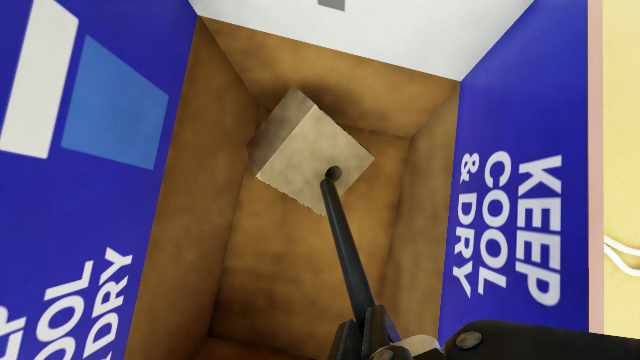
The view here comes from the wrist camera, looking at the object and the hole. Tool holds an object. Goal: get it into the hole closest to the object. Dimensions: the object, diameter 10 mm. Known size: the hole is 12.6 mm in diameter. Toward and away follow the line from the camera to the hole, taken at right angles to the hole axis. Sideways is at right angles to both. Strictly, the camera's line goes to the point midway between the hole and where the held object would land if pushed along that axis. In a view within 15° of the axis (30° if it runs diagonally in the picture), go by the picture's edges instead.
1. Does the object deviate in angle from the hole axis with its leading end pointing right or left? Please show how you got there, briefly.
Leading end at (326, 182)
50 mm back along its center line: (343, 239)
If it were straight, that would be at (361, 231)
The difference has a component of 18.8 px left
At about 1.97 px/mm, that's 18.8 / 1.97 = 9.5 mm
Its rear end leans asin(9.5 / 50) = 11° that way, so its leading end points right
=> Right
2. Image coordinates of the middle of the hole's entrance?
(333, 174)
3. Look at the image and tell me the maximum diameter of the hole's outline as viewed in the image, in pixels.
19 px
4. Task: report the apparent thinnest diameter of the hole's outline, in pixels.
15 px
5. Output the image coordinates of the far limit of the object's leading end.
(329, 187)
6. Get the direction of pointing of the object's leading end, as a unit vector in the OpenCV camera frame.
[-0.16, -0.57, 0.81]
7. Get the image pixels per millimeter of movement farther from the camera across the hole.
1.2
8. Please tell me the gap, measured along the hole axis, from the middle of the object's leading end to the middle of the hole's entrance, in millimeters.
7.8 mm
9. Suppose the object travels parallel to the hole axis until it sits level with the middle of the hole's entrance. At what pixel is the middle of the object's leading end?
(322, 177)
